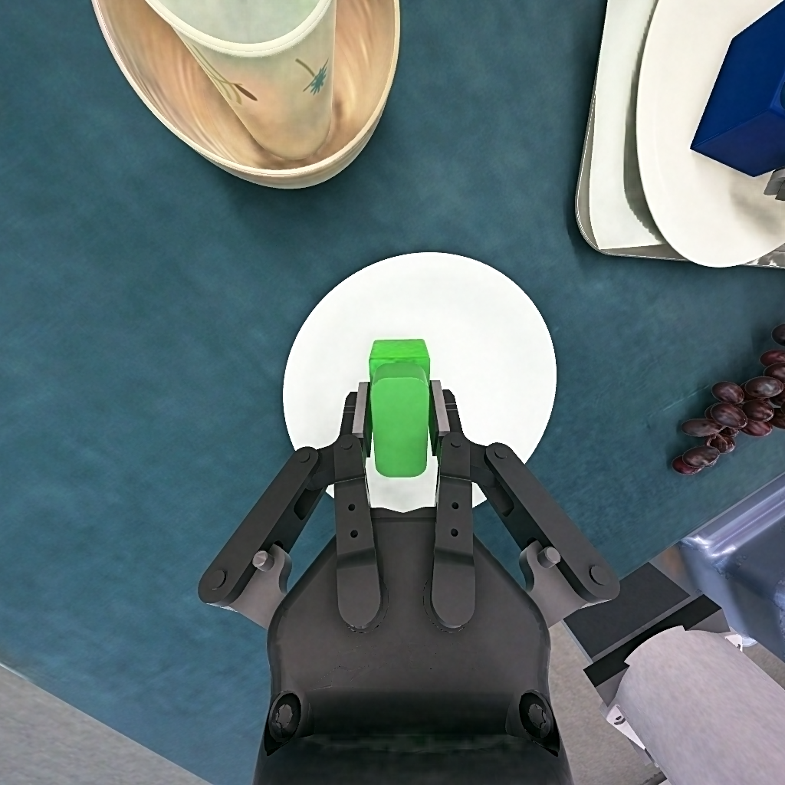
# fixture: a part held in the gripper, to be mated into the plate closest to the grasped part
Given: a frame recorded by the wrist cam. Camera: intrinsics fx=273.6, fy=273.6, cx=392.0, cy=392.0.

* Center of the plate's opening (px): [428, 403]
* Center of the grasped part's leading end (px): [399, 384]
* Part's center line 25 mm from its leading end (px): [400, 402]
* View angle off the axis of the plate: 22°
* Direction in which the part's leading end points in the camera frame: [0.02, -0.44, 0.90]
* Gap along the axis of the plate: 11 mm
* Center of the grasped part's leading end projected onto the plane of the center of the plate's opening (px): [397, 381]
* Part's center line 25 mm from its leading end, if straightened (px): [406, 393]
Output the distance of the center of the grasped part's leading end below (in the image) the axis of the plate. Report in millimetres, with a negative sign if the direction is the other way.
-17
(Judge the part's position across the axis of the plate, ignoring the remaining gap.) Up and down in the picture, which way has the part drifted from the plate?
Up
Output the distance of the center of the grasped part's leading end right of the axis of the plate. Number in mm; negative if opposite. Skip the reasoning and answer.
-24
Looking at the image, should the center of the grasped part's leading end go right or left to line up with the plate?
Right
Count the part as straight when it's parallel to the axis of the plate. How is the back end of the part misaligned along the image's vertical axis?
Tilted down
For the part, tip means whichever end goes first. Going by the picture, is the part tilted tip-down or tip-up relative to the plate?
tip-up
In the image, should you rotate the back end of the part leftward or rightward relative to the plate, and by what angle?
Rightward, 8°
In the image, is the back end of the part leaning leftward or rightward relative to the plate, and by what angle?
Leftward, 8°
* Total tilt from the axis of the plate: 16°
